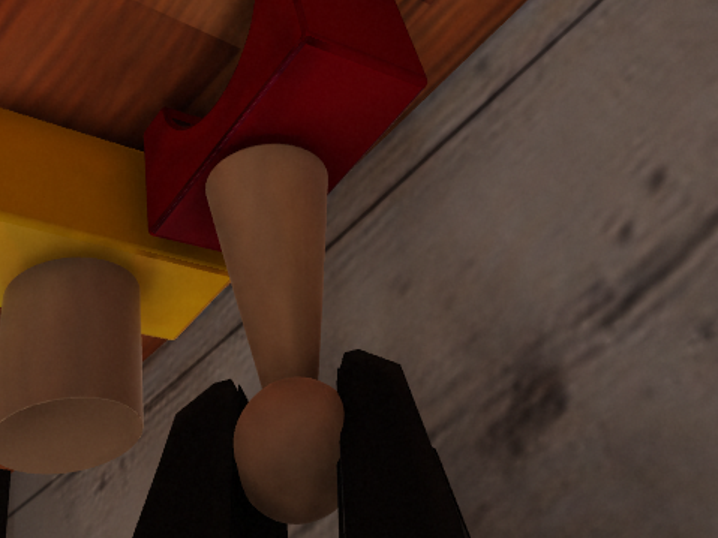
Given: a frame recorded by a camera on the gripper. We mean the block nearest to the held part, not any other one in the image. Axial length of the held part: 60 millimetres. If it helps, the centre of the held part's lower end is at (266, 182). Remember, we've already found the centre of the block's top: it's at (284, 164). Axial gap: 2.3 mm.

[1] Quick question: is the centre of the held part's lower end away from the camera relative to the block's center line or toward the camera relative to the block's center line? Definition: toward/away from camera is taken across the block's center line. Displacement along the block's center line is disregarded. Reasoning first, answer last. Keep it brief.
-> Leading end at (266, 182), block at (284, 164)
Gap along the axis ≈ 2.3 mm
Pushed straight on, it lands at (265, 173)
Its miss has a component of 5.1 px away from the camera
Scale that way ≈ 3.23 px/mm
Offset = 5.1 / 3.23 = 1.6 mm
Answer: Away
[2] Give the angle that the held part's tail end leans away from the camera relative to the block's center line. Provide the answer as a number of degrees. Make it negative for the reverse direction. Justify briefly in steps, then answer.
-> If it were straight, the held part would be seen about 51° from end-on
It's seen about 53° from end-on
Its tail end leans 53 - 51 = 2° away from the camera, so its leading end points toward the camera
Answer: 2
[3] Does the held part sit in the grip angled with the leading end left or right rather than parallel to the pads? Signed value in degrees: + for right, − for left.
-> -1
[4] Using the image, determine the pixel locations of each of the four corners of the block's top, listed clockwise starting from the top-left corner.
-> (305, 36), (432, 85), (267, 265), (145, 237)
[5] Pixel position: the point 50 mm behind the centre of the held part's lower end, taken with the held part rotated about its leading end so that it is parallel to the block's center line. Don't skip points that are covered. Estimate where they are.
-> (314, 438)
